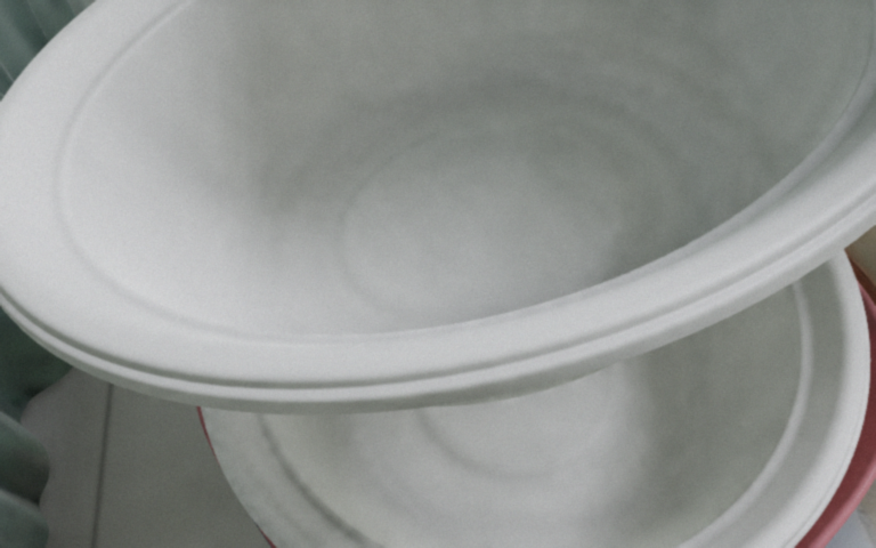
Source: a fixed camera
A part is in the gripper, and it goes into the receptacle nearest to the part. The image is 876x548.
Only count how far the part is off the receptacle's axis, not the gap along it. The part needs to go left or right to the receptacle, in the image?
Right
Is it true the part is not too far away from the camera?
No
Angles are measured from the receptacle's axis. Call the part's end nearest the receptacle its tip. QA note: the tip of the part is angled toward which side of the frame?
Right
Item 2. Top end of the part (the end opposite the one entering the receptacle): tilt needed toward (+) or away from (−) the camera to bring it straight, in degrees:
10°
